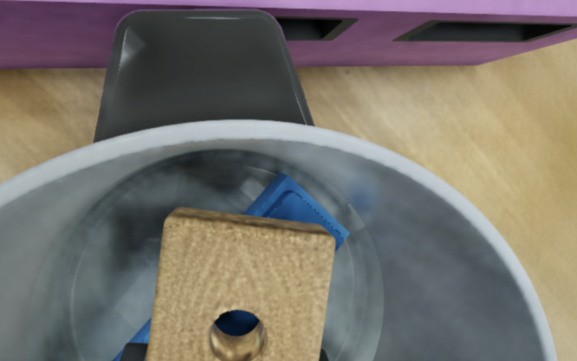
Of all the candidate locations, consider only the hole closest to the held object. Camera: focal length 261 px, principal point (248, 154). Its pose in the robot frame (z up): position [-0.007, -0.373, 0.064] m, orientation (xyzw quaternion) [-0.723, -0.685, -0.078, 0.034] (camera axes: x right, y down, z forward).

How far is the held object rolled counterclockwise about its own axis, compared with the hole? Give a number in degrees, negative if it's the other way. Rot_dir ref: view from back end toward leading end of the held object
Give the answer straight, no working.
7

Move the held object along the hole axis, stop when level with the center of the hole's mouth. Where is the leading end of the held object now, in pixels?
(241, 29)

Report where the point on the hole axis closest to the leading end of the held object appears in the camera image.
(259, 219)

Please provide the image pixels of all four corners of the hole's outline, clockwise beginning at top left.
(154, 15), (344, 19), (321, 39), (163, 37)

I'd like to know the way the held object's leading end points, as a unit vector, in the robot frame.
[-0.98, 0.19, -0.02]

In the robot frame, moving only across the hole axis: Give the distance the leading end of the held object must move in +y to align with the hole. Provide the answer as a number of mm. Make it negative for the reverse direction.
2.1

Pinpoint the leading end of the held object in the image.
(251, 219)

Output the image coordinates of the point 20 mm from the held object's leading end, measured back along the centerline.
(240, 298)

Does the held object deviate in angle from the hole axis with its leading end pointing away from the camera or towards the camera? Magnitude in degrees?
3 degrees away

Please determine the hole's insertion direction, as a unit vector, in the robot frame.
[-1.00, 0.00, 0.00]

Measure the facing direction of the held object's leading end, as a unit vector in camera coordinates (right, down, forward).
[0.14, -0.99, -0.02]

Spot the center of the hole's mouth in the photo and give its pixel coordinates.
(250, 29)

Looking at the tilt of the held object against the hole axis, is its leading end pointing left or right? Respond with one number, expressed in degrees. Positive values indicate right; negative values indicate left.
11

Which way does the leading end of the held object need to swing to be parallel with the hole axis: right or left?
Left

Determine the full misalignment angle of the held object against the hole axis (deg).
11
